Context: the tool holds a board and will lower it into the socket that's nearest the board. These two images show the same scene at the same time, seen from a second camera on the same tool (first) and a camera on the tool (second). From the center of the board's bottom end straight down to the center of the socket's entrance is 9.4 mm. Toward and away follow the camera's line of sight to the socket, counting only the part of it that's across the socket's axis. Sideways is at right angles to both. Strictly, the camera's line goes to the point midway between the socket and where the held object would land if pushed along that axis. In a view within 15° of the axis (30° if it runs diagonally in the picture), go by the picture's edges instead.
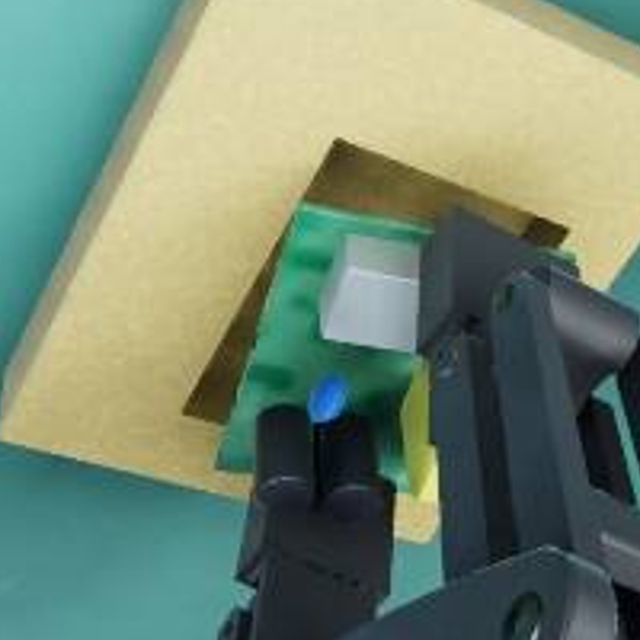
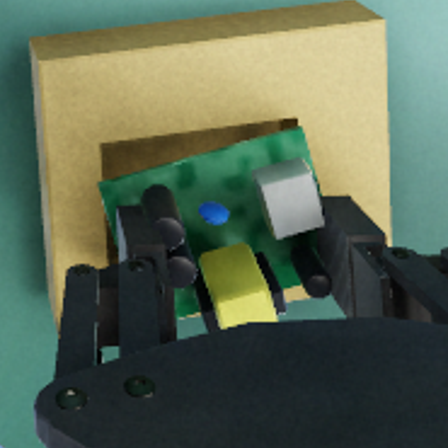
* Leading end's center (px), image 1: [385, 363]
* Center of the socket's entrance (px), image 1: [373, 322]
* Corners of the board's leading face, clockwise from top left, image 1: [298, 200], [576, 252], [456, 493], [213, 463]
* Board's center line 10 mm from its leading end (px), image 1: [391, 419]
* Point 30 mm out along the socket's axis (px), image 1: [410, 475]
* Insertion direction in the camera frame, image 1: [-0.20, -0.54, 0.82]
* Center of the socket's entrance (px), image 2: [203, 202]
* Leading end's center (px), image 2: [219, 226]
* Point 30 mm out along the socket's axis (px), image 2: [254, 287]
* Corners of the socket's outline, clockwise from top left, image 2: [99, 143], [297, 116], [303, 258], [109, 288]
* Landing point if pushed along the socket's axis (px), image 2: [205, 202]
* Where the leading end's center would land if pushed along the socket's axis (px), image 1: [375, 320]

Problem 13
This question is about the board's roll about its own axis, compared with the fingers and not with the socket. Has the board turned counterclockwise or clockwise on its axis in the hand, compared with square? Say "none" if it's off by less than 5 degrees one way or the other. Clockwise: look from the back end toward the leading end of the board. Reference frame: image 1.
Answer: Counterclockwise

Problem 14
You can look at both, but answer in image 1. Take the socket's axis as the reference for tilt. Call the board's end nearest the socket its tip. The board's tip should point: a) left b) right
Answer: a

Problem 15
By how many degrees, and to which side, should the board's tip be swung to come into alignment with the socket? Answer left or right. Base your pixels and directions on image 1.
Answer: 6 degrees, left

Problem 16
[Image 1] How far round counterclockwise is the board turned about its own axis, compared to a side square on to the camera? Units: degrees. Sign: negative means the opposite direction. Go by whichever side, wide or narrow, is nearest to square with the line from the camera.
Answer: -21

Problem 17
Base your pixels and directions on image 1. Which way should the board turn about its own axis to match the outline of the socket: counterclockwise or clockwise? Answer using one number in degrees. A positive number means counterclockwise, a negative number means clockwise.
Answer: -12

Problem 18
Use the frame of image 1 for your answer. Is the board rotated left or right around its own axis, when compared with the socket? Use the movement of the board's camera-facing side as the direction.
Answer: Left

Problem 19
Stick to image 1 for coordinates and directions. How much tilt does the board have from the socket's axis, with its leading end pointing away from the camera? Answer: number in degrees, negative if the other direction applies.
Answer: -5

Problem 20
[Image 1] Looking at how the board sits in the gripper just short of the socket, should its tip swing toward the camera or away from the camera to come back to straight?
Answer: Its tip should swing 5° away from the camera.
